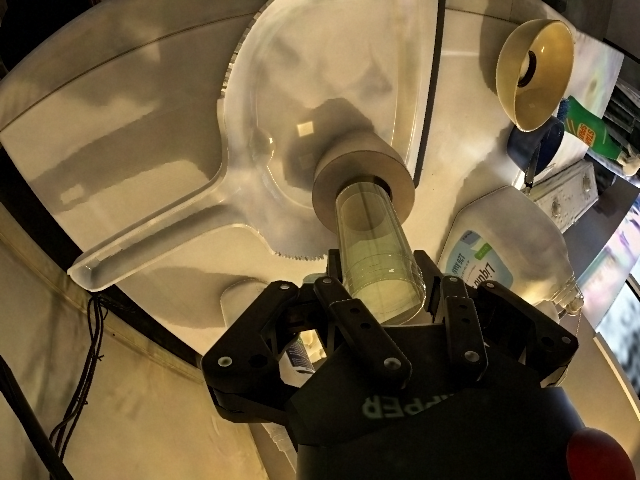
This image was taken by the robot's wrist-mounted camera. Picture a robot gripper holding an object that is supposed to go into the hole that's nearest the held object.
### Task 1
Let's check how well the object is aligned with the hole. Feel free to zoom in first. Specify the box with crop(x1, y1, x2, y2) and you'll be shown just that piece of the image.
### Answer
crop(260, 110, 490, 340)
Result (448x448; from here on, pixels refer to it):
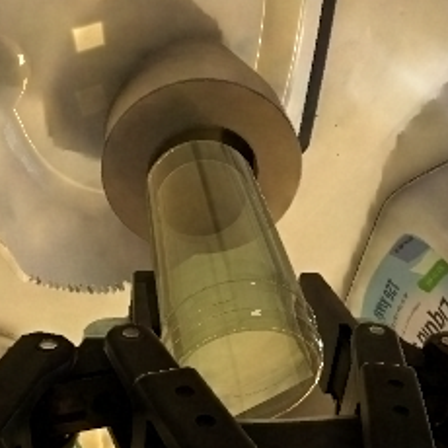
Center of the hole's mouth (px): (202, 174)
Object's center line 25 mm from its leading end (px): (208, 221)
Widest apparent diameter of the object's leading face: 108 px
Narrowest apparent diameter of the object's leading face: 93 px
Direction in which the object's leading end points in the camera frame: [0.00, -0.59, 0.81]
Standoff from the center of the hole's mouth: 4 mm
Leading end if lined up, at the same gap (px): (203, 179)
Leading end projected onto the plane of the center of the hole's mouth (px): (199, 183)
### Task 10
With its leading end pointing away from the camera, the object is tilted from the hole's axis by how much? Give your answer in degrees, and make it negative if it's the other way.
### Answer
1
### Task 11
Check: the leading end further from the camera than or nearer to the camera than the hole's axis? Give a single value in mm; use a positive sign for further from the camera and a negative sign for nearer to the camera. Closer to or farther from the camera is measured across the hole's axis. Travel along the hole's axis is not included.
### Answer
4
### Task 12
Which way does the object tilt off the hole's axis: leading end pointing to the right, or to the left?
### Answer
Left
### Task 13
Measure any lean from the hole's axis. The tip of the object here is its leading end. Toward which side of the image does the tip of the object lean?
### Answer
Left
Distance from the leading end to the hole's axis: 4 mm
